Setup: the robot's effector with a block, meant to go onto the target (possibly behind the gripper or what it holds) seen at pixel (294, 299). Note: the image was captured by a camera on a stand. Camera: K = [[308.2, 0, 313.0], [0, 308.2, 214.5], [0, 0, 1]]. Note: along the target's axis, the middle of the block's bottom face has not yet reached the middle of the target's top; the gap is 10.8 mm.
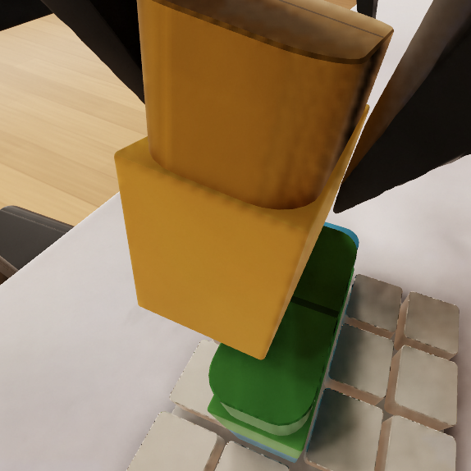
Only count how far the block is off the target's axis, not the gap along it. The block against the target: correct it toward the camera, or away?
toward the camera
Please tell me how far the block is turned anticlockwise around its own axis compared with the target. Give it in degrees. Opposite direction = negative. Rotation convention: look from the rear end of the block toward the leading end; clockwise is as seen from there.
0
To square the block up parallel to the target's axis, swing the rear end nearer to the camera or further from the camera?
nearer
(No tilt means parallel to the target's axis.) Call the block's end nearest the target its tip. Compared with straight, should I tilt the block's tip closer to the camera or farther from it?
Farther from the camera.
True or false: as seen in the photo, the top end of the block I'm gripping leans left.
False
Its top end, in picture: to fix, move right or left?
left
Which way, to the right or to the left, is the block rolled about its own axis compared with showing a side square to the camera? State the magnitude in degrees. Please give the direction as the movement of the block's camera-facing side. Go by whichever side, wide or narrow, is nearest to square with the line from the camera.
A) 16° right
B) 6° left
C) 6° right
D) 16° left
D
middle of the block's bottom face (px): (260, 241)
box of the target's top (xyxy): [211, 219, 356, 426]
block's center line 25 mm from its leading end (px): (275, 168)
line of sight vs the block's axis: 45°
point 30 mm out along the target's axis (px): (297, 237)
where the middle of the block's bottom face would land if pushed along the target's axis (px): (262, 261)
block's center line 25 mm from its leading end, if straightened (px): (253, 176)
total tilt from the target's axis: 14°
